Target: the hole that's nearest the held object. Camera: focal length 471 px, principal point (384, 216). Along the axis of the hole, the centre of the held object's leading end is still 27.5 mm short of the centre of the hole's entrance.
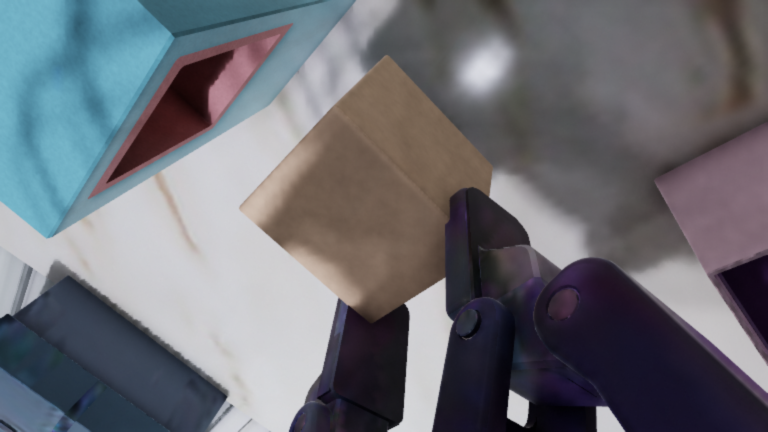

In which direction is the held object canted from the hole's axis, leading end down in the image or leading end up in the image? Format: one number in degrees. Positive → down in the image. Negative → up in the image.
0.9
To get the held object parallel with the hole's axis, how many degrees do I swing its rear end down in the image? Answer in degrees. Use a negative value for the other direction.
0.9
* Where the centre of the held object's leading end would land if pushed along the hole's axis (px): (242, 51)
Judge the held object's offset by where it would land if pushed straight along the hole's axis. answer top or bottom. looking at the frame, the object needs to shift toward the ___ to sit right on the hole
bottom
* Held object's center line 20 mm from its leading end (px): (368, 175)
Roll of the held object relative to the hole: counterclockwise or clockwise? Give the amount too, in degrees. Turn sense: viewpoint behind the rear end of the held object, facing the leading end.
2.4° counterclockwise
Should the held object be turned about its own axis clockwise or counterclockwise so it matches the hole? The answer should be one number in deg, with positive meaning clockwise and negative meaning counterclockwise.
2.4
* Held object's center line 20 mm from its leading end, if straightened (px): (367, 176)
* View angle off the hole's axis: 76.7°
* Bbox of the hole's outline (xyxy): [104, 33, 281, 184]
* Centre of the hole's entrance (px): (200, 103)
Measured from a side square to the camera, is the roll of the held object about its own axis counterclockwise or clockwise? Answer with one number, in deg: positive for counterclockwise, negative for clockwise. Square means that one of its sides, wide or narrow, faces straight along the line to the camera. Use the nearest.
30.3
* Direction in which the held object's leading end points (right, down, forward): [-0.71, -0.68, -0.21]
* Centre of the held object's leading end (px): (317, 125)
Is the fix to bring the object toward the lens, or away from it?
Away from the lens, 7 mm.
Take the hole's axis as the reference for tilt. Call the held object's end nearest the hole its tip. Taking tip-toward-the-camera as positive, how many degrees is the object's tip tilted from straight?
1.6 degrees
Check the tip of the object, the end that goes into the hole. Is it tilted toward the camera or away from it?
Toward the camera
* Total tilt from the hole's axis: 1.8°
